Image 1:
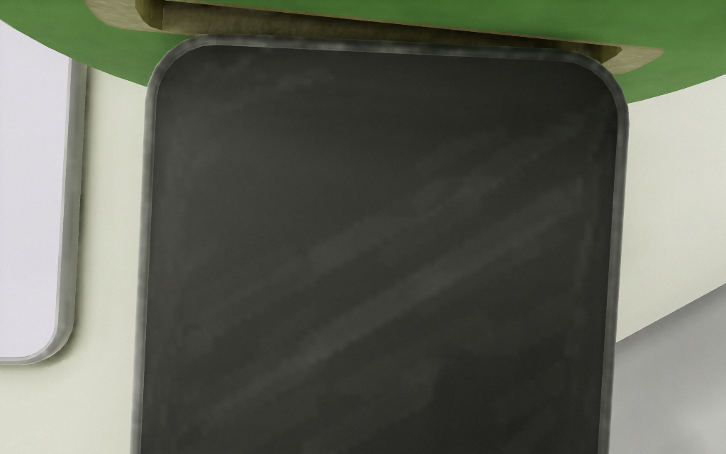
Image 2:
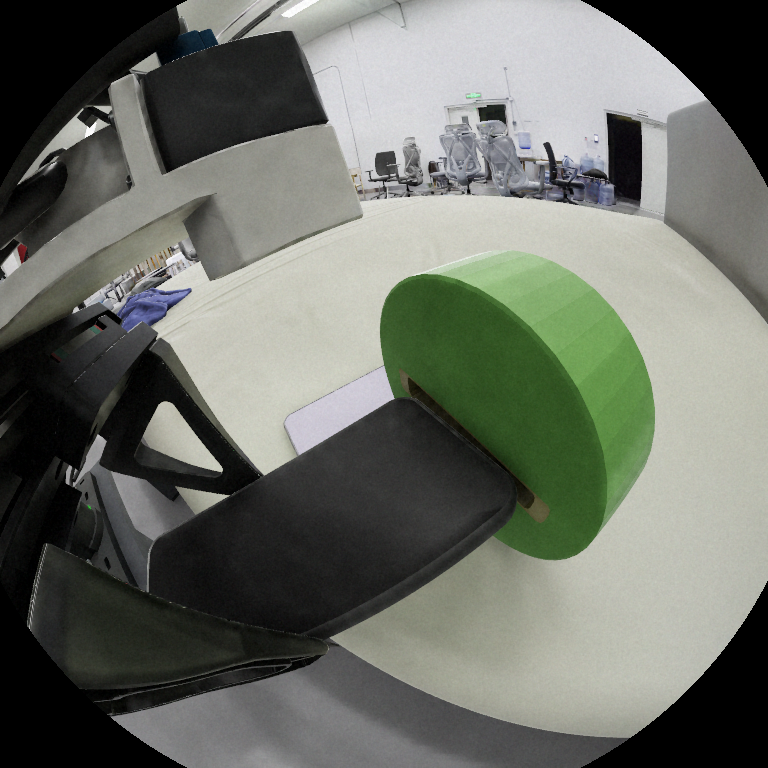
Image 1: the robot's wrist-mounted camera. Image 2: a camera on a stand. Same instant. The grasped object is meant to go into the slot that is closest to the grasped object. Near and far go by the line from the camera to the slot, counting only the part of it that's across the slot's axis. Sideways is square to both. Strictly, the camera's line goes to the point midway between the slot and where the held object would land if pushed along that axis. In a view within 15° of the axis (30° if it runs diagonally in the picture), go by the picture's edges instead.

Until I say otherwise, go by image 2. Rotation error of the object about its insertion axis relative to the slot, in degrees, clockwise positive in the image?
-9
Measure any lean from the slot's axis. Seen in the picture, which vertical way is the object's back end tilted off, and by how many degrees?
Down, 2°
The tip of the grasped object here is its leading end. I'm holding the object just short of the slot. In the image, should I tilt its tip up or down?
Down
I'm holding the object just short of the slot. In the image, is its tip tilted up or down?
Up
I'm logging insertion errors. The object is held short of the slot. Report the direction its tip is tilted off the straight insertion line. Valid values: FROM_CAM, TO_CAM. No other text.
TO_CAM
